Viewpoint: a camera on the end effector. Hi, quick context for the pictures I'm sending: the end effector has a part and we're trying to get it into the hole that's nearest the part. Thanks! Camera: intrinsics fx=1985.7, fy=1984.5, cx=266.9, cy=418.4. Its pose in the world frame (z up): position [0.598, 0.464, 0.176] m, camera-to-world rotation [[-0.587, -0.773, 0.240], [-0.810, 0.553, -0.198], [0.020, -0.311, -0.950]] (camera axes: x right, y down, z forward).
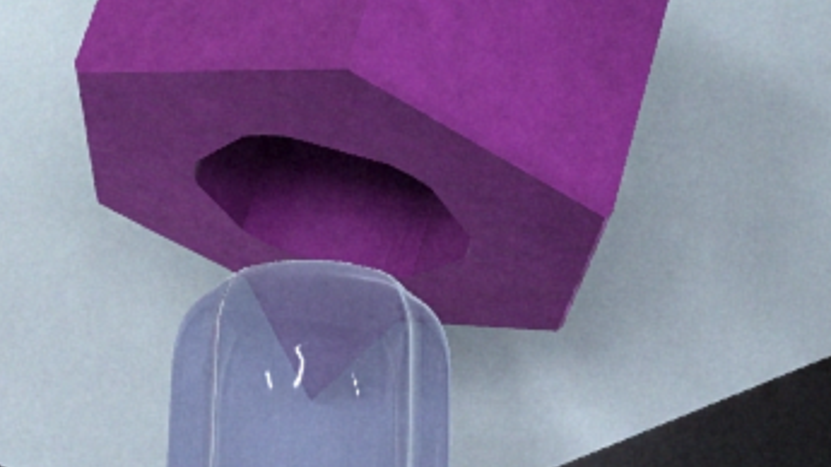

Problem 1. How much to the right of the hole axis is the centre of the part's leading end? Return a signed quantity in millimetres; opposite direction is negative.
+0.4

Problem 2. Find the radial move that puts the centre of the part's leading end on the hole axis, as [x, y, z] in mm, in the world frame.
[0.7, 0.5, -6.4]

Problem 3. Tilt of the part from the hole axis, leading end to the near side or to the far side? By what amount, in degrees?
far side, 3 degrees

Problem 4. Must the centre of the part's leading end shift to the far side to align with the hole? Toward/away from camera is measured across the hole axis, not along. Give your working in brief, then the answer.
Leading end at (313, 286), hole at (331, 210)
Gap along the axis ≈ 8.7 mm
Pushed straight in, it lands at (347, 175)
Its miss has a component of 37.7 px to the near side
Scale that way ≈ 5.85 px/mm
Offset = 37.7 / 5.85 = 6.4 mm
=> yes

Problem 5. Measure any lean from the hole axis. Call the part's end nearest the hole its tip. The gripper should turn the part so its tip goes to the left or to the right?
So the tip goes to the right.

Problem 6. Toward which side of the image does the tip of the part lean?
Left

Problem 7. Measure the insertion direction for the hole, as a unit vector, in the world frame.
[0.61, -0.79, 0.00]

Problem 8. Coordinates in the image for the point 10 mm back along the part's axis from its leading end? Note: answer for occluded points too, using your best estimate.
(309, 424)

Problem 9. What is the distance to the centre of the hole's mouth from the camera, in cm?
14.5 cm

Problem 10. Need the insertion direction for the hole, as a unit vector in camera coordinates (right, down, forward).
[0.28, -0.91, 0.30]

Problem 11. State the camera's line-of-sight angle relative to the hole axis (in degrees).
66 degrees

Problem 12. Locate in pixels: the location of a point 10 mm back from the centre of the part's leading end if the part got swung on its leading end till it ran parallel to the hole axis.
(271, 419)
